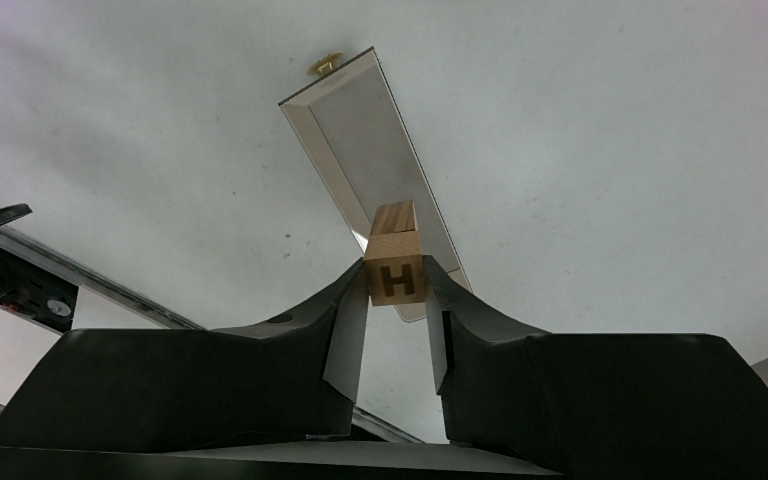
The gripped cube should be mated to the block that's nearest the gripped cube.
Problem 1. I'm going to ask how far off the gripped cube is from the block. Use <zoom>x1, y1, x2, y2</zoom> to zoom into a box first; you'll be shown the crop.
<zoom>330, 210, 430, 310</zoom>
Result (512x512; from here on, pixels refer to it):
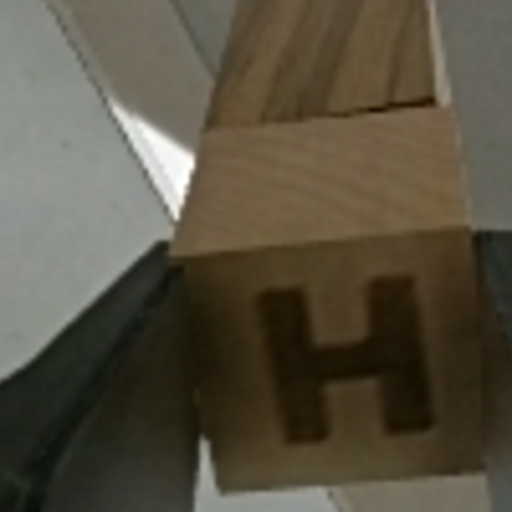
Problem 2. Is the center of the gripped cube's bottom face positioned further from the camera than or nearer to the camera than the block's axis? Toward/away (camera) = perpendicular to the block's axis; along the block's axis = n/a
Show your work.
Leading end at [342, 228], block at [340, 223]
Gap along the axis ≈ 4.2 mm
Pushed straight on, it lands at [343, 211]
Its miss has a component of 11.5 px nearer to the camera
Scale that way ≈ 7.14 px/mm
Offset = 11.5 / 7.14 = 1.6 mm
Answer: nearer
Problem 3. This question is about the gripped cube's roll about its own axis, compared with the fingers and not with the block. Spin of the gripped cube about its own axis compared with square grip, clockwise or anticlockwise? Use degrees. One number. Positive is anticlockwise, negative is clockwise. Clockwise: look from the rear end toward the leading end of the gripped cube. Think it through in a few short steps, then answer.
Across its leading end, its midline runs from [221, 241] to [466, 215]
Square in the fingers, that would run from [219, 230] to [466, 226]
So it's rolled about 6° anticlockwise
Answer: 6
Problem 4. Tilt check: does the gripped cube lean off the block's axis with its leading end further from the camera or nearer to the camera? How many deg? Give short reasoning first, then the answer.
Leading end at [342, 228]
20 mm back along its center line: [338, 318]
If it were straight, that would be at [337, 320]
The difference has a component of 2.6 px nearer to the camera
At about 7.92 px/mm, that's 2.6 / 7.92 = 0.3 mm
Its rear end leans asin(0.3 / 20) = 1° that way, so its leading end points further from the camera
Answer: further, 1°
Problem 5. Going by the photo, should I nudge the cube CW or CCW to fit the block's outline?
Nudge it 4° CCW.
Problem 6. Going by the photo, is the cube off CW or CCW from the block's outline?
It's off 4° CW.
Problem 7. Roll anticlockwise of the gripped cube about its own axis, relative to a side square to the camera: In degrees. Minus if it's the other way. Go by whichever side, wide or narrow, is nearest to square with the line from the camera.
10
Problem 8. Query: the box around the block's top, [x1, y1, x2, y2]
[195, 94, 478, 339]
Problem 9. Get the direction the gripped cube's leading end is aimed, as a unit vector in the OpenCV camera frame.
[0.06, -0.43, 0.90]
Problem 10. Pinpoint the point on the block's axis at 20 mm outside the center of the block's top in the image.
[335, 311]
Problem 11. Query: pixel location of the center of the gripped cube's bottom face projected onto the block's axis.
[339, 240]
